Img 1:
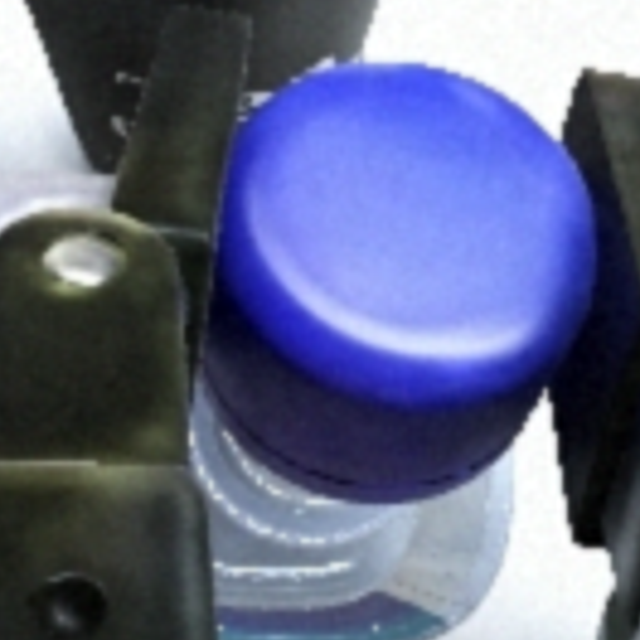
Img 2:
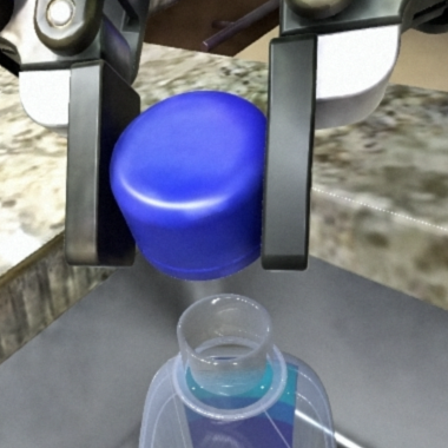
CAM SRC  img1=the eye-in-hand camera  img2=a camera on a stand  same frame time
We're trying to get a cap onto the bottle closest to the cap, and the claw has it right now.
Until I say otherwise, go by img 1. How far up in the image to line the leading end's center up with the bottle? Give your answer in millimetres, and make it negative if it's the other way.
-2
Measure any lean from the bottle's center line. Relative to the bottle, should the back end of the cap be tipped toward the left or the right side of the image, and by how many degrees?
Toward the left side, 4 degrees
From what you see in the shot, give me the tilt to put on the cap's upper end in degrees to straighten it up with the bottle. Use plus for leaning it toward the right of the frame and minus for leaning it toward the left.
-4°
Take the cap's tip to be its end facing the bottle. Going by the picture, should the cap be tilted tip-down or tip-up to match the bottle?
tip-up
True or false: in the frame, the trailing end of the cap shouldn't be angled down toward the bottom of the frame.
False
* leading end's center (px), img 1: x=367, y=332
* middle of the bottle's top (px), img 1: x=322, y=397
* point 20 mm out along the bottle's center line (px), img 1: x=335, y=379
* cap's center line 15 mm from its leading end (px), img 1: x=396, y=250
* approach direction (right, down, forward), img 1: [-0.05, 0.27, 0.96]
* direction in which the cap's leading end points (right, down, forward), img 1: [-0.11, 0.55, 0.83]
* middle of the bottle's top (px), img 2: x=224, y=327
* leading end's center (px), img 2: x=205, y=216
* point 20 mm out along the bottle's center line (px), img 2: x=218, y=272
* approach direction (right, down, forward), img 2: [0.20, 0.69, 0.70]
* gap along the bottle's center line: 38 mm
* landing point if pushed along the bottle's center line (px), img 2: x=218, y=334
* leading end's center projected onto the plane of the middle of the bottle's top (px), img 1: x=335, y=375
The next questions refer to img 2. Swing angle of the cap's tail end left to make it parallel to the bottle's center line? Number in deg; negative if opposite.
-5
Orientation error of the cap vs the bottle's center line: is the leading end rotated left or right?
right
